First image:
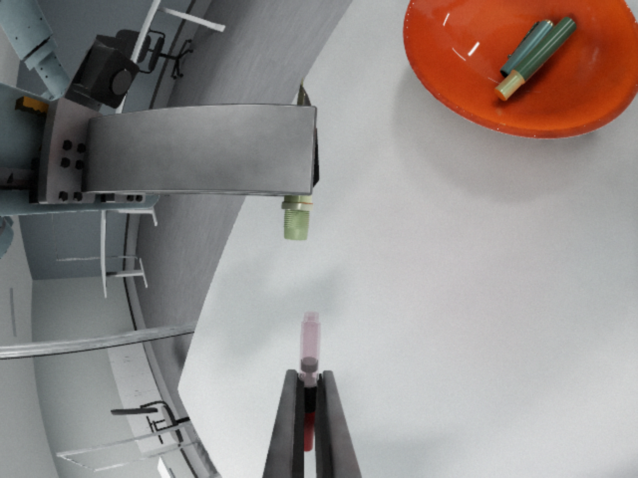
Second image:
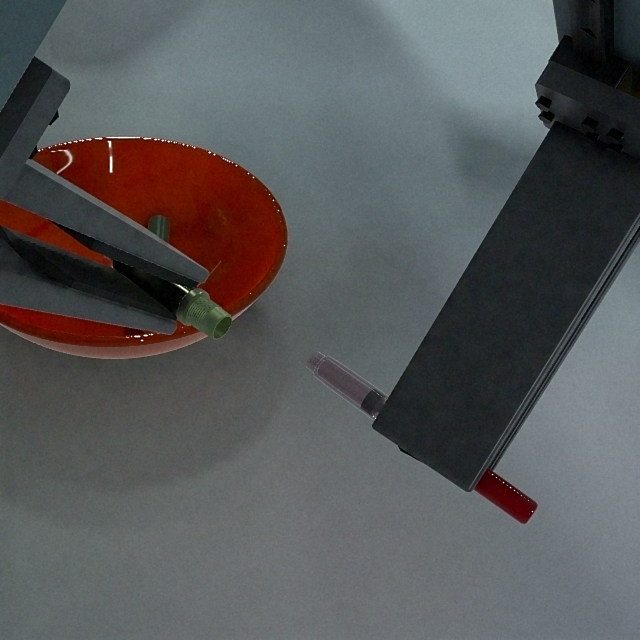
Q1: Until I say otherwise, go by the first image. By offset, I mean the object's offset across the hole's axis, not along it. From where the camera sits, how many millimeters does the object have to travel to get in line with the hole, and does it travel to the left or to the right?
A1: 7.0 mm, to the left
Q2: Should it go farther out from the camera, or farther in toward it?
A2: Farther out from the camera, 6.4 mm.
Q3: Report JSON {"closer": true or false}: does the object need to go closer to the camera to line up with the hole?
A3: {"closer": false}
